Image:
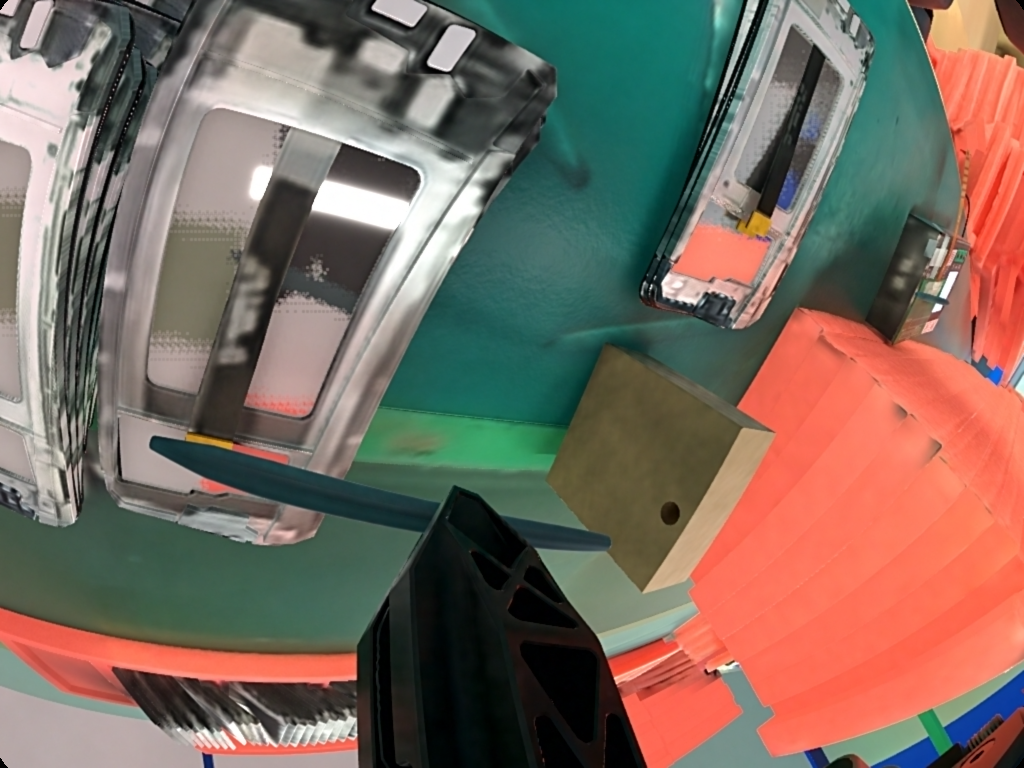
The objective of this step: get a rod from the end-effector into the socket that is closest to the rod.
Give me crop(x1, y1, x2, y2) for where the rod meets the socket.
crop(480, 420, 690, 630)
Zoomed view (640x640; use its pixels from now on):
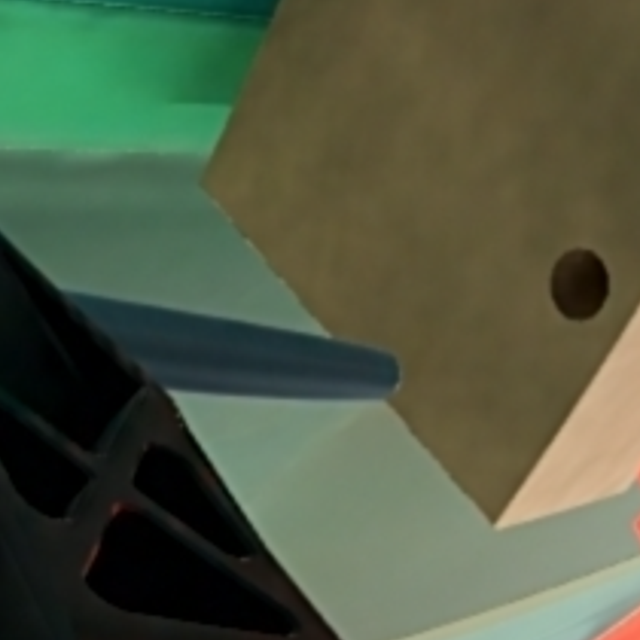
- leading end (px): [384, 376]
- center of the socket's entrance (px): [579, 284]
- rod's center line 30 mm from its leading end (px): [164, 349]
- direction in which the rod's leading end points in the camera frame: [0.73, 0.33, 0.60]
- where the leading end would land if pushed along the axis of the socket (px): [585, 346]
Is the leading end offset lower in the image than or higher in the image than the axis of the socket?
lower
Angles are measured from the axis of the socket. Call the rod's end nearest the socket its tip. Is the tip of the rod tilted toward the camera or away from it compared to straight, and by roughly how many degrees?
Away from the camera, 9.8°
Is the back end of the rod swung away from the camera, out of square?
No
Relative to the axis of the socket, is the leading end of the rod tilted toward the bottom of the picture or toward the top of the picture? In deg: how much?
down, 8.0 degrees
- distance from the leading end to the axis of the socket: 7.1 mm
